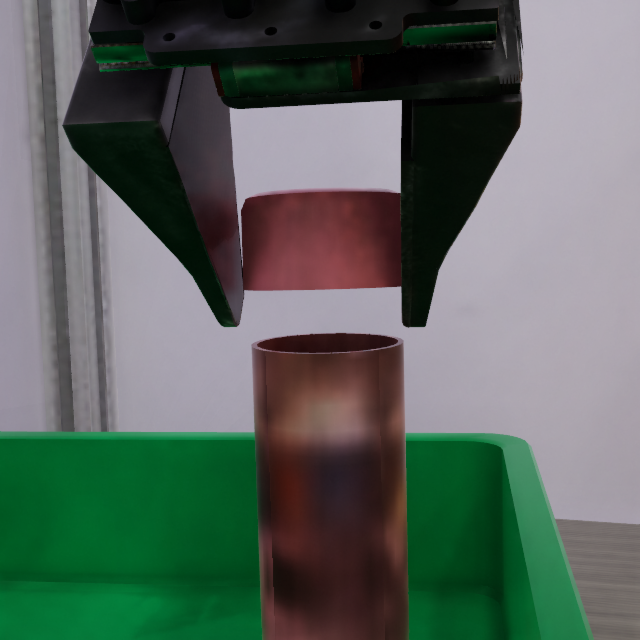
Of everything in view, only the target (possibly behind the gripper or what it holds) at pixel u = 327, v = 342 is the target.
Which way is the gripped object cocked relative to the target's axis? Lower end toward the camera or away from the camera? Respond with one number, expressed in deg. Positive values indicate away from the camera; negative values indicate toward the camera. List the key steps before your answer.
If it were straight, the gripped object would be seen about 85° from end-on
It's seen about 89° from end-on
Its top leans 89 - 85 = 4° away from the camera, so its lower end points toward the camera
Final answer: -4
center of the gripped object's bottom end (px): [326, 287]
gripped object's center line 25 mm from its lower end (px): [324, 193]
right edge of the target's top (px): [404, 340]
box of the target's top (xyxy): [251, 332, 403, 353]
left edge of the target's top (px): [250, 344]
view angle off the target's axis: 82°
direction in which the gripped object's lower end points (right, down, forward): [0.03, 1.00, 0.05]
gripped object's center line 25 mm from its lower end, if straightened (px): [324, 193]
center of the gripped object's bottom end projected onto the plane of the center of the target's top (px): [328, 344]
